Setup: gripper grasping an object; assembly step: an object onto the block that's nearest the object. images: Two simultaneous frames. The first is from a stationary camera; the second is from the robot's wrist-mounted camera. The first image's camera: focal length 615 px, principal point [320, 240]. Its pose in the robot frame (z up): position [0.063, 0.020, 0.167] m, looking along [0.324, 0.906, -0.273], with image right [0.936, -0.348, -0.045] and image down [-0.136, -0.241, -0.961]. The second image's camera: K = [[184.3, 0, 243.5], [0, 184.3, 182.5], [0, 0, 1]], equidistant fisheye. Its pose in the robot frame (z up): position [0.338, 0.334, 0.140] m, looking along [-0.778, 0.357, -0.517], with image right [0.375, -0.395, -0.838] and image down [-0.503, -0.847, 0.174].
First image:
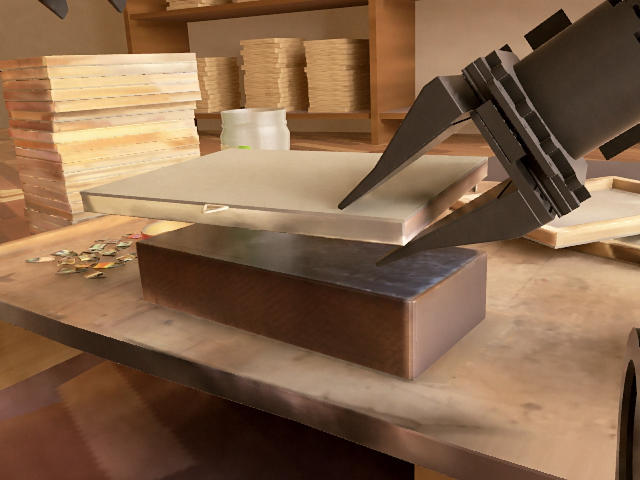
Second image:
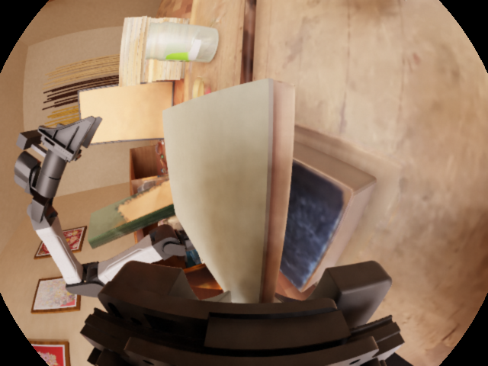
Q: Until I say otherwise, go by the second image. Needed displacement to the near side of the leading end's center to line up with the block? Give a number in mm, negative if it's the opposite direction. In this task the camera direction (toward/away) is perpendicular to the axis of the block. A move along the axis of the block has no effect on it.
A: 1

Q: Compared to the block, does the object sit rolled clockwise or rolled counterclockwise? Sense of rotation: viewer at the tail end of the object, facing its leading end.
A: counterclockwise

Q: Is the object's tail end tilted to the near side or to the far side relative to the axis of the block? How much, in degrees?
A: far side, 1 deg
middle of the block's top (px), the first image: [297, 246]
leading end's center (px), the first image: [293, 193]
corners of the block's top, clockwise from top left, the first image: [130, 242], [228, 213], [489, 250], [413, 301]
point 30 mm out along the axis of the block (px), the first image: [295, 203]
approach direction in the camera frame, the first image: [0.04, 0.96, 0.27]
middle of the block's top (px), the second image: [235, 181]
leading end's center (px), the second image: [201, 188]
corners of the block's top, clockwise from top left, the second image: [198, 116], [355, 191], [301, 294], [197, 178]
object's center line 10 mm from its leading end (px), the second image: [192, 191]
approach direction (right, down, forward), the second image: [0.84, -0.17, 0.52]
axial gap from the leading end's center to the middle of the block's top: 37 mm
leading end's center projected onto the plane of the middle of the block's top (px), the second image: [235, 182]
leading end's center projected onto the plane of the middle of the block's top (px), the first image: [296, 246]
